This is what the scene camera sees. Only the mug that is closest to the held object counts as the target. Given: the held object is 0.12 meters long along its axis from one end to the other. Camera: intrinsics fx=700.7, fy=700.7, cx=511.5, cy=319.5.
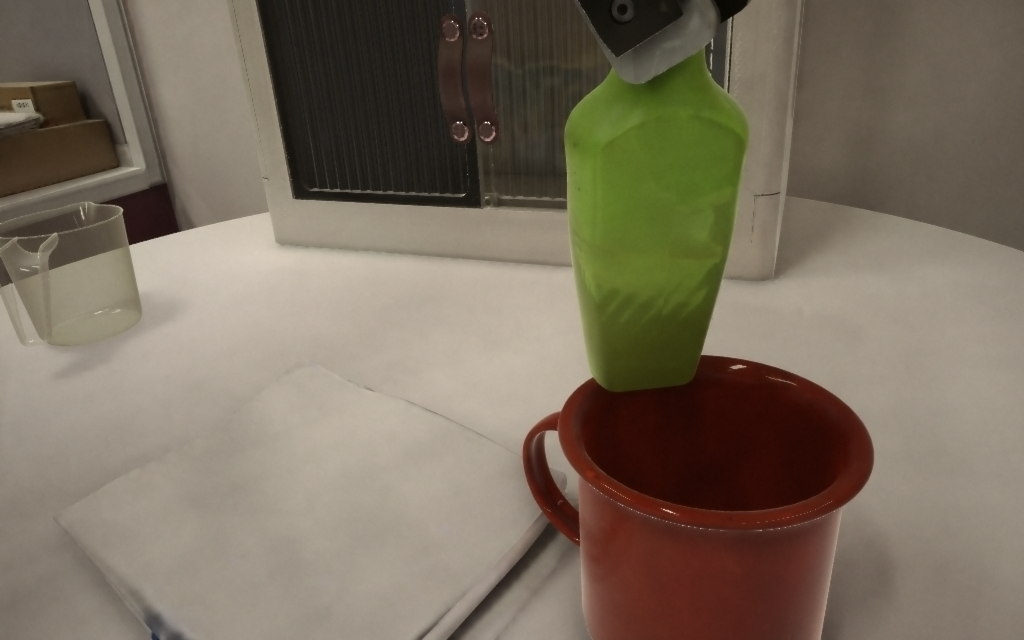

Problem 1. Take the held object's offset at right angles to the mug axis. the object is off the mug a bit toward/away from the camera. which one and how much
away, 6.8 mm
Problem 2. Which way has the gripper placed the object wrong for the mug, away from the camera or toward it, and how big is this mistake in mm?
Away from the camera, 6.8 mm.
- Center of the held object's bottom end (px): [641, 363]
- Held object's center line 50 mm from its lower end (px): [650, 227]
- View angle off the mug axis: 58°
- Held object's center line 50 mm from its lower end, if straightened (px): [643, 206]
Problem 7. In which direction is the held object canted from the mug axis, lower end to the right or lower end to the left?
Left
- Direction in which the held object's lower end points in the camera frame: [0.07, 0.77, 0.64]
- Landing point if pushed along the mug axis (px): [640, 404]
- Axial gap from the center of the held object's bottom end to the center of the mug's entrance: 14.8 mm
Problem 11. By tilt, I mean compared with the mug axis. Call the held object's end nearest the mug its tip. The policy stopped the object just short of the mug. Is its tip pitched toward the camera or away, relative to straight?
Its tip is pitched away from the camera.
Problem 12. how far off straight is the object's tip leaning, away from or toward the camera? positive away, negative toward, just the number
+15°
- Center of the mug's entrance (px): [707, 420]
